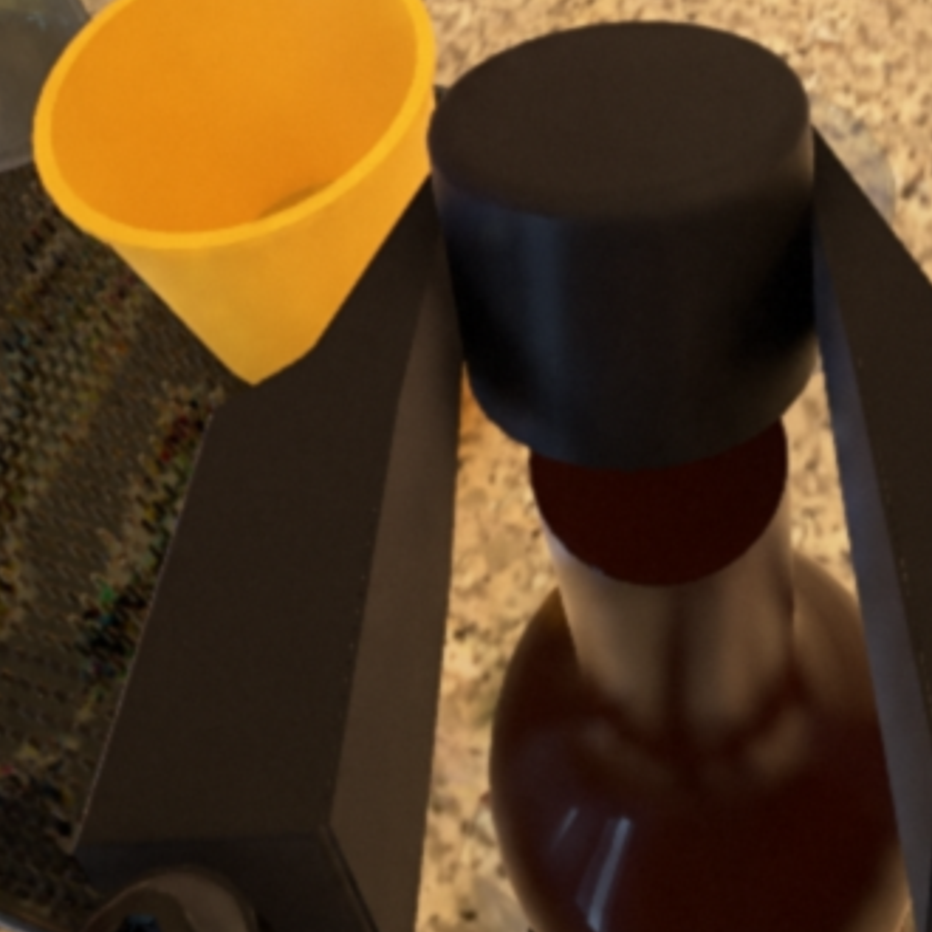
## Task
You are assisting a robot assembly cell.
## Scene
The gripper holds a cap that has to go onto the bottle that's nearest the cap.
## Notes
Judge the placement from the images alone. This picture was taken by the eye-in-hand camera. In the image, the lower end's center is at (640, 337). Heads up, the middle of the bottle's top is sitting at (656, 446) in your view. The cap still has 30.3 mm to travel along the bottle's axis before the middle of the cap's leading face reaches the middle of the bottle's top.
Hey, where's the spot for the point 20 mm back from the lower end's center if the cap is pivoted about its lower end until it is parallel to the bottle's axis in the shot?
(619, 205)
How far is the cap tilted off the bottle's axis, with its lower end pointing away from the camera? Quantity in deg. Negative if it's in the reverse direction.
-21.4
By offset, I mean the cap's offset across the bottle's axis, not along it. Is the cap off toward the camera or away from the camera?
toward the camera
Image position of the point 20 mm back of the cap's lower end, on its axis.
(619, 140)
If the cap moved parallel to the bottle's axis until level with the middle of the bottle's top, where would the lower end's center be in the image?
(663, 483)
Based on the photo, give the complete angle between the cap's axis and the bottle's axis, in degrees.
21.6°
